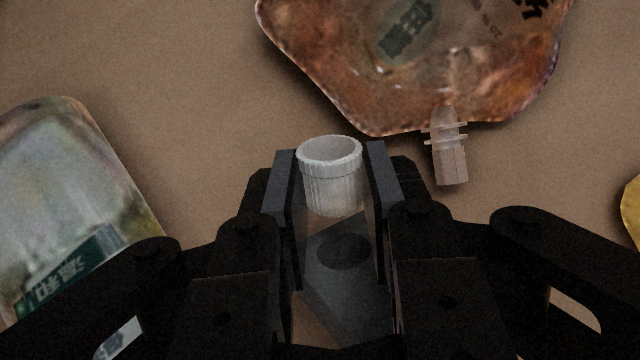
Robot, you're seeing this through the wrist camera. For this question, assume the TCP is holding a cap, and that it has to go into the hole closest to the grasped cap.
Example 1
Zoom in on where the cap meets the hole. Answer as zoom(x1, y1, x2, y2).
zoom(240, 60, 470, 290)
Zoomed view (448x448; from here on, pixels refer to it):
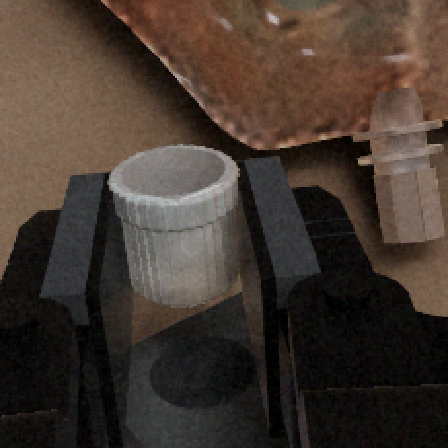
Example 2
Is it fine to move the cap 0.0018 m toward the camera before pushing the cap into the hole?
No. That move goes the wrong way. Tilt the cap's back end 4° left, pivoting on its leading end. Move the cap 0.0018 m away from the camera. Then slide it straight in.
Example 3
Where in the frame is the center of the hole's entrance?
(202,370)
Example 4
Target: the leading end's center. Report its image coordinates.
(184,280)
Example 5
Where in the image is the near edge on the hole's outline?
(208,407)
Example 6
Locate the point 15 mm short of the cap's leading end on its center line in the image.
(175,189)
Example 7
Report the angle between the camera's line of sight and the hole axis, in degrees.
51°
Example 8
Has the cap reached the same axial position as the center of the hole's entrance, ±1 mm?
No
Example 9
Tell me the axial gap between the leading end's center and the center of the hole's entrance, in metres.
0.0189 m
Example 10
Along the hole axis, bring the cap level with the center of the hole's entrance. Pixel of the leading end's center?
(203,378)
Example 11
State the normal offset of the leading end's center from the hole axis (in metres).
0.0018 m
